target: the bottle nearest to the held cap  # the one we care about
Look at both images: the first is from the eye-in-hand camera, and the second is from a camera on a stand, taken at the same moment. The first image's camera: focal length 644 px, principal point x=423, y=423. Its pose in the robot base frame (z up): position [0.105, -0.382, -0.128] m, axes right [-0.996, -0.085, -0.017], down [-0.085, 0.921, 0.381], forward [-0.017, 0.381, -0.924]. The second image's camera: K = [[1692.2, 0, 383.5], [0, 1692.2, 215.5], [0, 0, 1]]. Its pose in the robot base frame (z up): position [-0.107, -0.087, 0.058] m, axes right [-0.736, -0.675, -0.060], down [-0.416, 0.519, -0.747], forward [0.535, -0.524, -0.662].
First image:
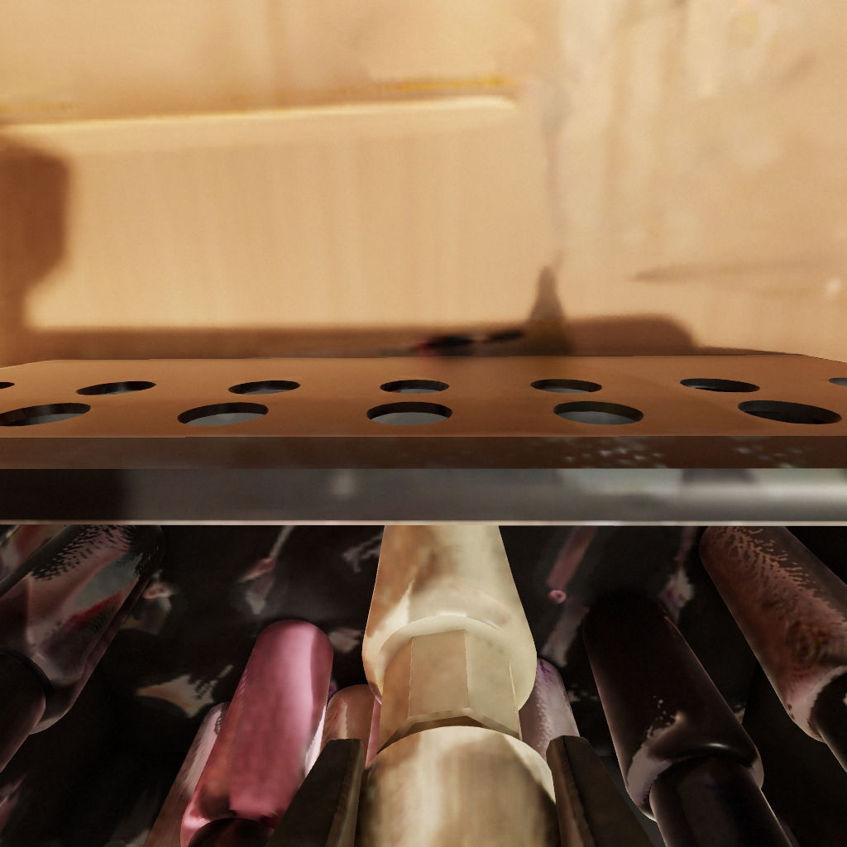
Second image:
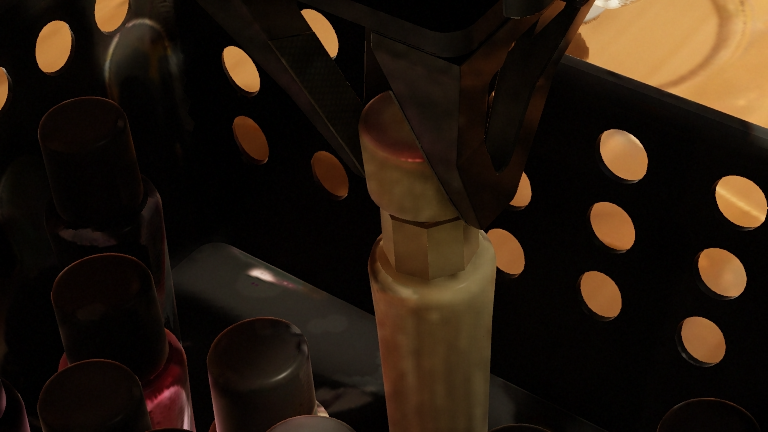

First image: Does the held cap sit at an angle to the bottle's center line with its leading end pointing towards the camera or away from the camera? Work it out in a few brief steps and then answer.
If it were straight, the held cap would be seen about 52° from end-on
It's seen about 55° from end-on
Its tail end leans 55 - 52 = 3° away from the camera, so its leading end points towards the camera
=> towards

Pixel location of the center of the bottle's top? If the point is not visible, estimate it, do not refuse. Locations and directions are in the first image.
x=452, y=764

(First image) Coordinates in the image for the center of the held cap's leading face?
x=455, y=788

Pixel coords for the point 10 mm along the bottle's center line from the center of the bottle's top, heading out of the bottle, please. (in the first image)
x=454, y=830

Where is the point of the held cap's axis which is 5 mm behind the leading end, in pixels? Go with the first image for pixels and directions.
x=456, y=823

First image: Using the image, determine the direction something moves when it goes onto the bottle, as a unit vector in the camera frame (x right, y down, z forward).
[0.02, -0.38, 0.92]

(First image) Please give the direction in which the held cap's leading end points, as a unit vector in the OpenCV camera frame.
[0.02, -0.42, 0.91]

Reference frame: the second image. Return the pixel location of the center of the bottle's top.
x=428, y=196

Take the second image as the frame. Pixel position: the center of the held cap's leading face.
x=428, y=184

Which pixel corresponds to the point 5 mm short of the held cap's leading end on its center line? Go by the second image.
x=427, y=168

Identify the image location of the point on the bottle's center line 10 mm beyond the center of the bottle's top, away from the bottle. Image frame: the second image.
x=426, y=162

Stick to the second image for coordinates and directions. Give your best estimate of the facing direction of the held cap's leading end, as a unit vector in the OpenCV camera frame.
[0.09, 0.72, 0.69]

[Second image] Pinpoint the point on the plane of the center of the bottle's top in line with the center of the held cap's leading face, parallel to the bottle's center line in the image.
x=429, y=196

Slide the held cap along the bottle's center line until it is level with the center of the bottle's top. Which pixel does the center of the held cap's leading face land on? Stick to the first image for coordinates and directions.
x=454, y=765
